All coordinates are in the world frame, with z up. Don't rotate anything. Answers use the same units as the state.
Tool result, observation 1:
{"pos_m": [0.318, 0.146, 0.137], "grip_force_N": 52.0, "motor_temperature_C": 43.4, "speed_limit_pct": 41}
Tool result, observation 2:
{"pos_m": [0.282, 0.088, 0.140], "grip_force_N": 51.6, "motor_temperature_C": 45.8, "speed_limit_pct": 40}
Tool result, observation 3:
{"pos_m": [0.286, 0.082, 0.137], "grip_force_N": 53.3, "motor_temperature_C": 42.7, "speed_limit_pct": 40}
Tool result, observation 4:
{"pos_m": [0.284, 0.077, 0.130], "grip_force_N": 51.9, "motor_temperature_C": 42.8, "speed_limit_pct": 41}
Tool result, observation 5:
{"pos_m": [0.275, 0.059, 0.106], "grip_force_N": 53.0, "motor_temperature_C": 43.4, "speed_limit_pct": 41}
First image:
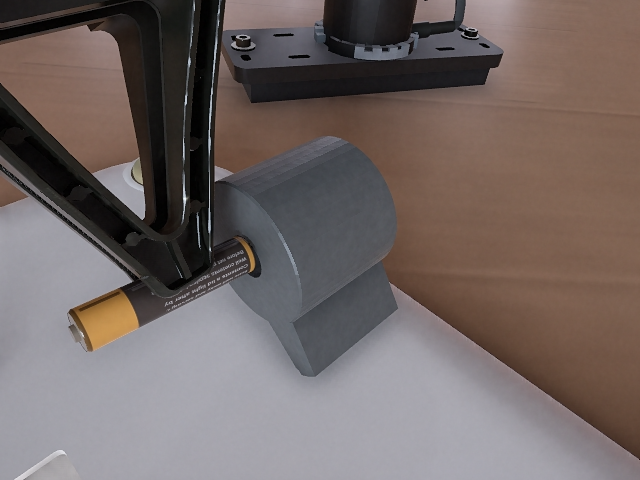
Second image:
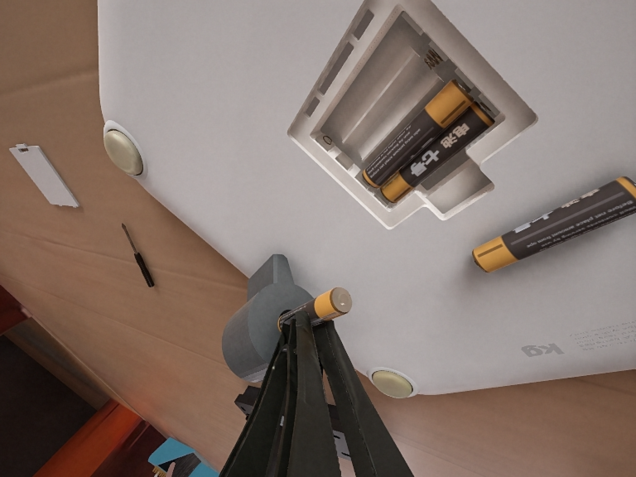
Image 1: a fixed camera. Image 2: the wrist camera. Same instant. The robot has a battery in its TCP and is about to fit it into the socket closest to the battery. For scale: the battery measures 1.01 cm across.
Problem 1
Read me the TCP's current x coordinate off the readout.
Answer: 0.275

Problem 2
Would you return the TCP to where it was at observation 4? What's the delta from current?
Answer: [0.009, 0.018, 0.024]
